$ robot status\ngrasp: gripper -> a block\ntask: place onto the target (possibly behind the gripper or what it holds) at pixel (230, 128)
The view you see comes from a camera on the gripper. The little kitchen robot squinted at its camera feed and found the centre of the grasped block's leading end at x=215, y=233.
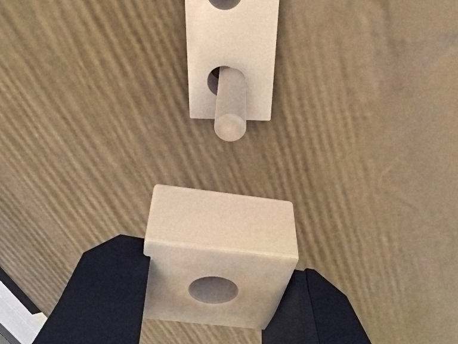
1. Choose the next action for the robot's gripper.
Swing the block's back end 10° toward the camera, pivoting on its leading end. Shift the block 2.5 mm right and 7.8 mm toward the camera. Then guide it straight on.
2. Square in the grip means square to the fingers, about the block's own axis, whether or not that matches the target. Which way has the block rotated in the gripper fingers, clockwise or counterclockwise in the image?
Counterclockwise
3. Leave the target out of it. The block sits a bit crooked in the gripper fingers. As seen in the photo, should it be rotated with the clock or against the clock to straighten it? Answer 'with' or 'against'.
with
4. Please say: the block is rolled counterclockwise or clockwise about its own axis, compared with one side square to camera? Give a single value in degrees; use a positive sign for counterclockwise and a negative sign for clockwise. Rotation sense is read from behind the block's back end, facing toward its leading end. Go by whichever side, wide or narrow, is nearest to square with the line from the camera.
-7
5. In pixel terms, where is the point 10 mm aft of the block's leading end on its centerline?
x=213, y=270
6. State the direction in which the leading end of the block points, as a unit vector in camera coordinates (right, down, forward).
[0.01, -0.70, 0.72]
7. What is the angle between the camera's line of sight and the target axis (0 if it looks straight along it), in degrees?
29
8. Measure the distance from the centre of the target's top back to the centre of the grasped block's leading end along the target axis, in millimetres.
35.9
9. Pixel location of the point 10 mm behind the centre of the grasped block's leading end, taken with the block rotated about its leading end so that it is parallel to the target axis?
x=213, y=265
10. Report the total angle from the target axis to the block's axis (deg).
10
